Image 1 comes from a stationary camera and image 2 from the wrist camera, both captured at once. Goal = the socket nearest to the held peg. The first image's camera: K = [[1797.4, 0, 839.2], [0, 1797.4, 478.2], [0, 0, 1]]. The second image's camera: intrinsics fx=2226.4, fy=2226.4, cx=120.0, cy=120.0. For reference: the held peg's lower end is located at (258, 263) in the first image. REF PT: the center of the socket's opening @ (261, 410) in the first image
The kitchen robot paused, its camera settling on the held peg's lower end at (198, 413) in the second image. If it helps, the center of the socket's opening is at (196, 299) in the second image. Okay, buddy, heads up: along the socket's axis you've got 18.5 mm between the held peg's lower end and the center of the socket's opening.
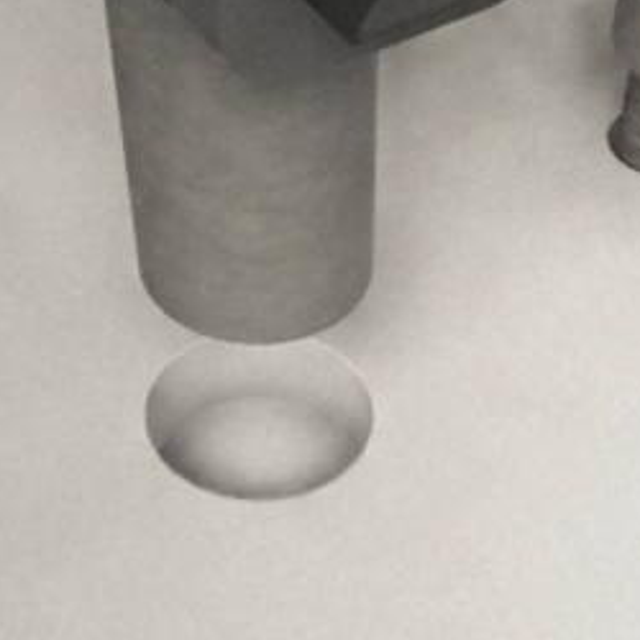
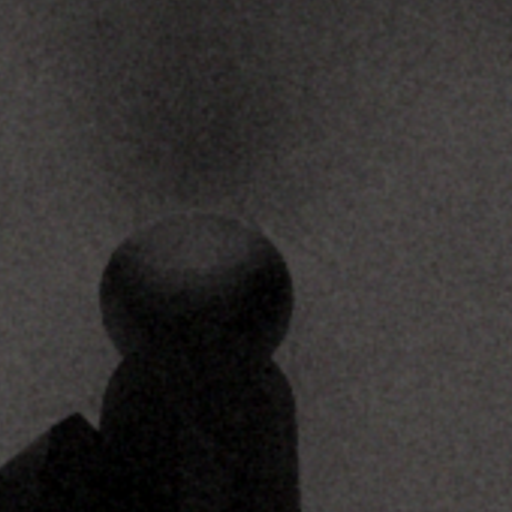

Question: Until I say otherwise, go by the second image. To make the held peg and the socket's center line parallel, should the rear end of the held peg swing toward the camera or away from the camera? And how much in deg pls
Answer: Toward, 1°

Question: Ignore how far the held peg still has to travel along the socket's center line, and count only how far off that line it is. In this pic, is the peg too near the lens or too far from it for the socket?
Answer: Too far

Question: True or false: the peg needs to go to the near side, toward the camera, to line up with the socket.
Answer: True

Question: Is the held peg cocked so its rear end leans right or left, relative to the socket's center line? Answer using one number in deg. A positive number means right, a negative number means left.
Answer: -1
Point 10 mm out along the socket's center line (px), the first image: (259, 326)
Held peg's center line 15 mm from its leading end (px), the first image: (249, 103)
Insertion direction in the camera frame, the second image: [0.04, -0.34, 0.94]
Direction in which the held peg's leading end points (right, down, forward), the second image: [0.05, -0.35, 0.93]
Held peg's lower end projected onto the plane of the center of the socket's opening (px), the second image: (199, 316)
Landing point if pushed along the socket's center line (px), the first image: (262, 427)
